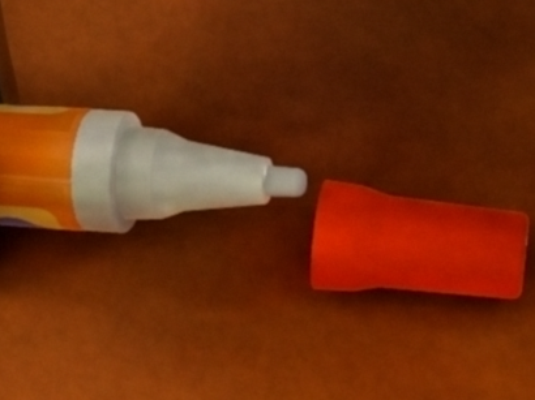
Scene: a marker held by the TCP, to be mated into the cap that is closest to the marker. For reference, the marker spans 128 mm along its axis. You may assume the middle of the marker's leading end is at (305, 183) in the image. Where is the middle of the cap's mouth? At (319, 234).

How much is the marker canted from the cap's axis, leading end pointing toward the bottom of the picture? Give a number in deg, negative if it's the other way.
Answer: -2.5
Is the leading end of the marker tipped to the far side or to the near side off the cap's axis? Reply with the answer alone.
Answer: Near side
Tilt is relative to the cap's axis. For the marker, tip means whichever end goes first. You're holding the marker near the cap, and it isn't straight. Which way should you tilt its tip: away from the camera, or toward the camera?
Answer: away
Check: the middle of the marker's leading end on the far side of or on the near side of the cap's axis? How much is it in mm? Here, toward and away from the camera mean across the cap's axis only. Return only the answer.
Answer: 7.1 mm to the near side
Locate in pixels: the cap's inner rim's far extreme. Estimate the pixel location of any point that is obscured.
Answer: (324, 234)
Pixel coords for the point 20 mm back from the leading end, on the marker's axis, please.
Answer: (157, 174)
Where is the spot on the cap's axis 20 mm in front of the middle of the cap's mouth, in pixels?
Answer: (172, 218)
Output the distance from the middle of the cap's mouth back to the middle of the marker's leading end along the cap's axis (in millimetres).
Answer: 1.7
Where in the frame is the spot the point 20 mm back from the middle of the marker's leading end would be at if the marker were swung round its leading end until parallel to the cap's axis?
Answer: (154, 167)
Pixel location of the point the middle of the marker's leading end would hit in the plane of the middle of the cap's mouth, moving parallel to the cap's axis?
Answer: (319, 184)
